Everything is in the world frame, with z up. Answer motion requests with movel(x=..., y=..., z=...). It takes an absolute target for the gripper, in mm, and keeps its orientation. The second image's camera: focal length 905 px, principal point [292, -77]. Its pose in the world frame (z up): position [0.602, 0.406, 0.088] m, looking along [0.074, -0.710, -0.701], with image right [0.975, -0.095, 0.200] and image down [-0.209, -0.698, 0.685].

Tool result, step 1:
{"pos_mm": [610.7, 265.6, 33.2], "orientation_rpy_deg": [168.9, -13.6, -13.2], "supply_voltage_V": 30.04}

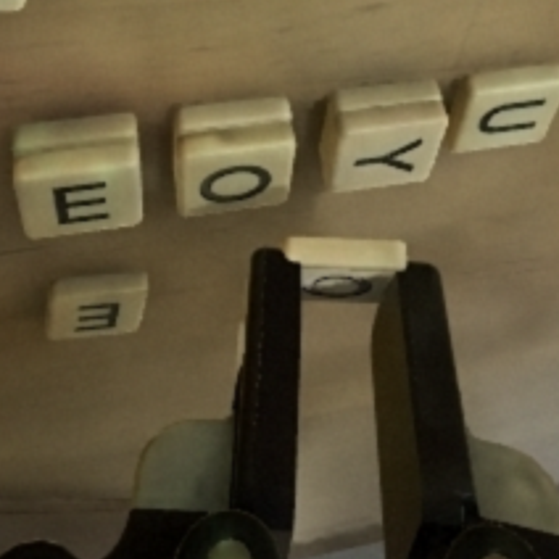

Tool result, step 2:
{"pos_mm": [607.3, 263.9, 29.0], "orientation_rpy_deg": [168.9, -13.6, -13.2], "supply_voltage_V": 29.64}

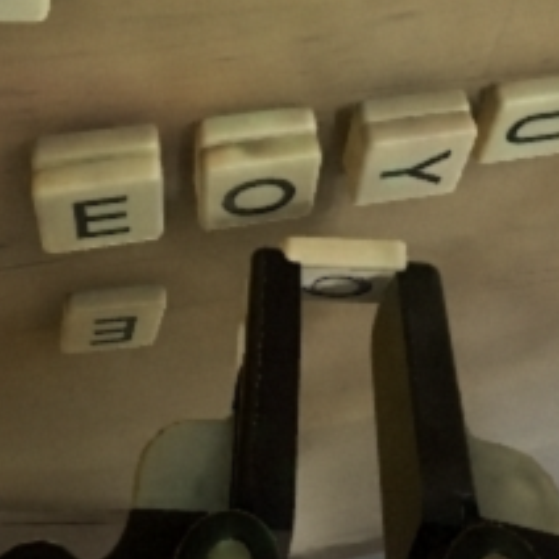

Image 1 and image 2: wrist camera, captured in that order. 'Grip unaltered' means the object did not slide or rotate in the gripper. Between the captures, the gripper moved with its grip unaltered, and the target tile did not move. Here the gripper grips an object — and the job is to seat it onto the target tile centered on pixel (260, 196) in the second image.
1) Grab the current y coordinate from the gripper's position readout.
263.9 mm
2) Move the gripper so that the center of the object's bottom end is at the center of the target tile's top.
movel(x=597.3, y=271.8, z=19.7)
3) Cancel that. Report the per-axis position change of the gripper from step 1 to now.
[-3.4, -1.7, -4.2]
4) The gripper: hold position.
movel(x=607.3, y=263.9, z=29.0)
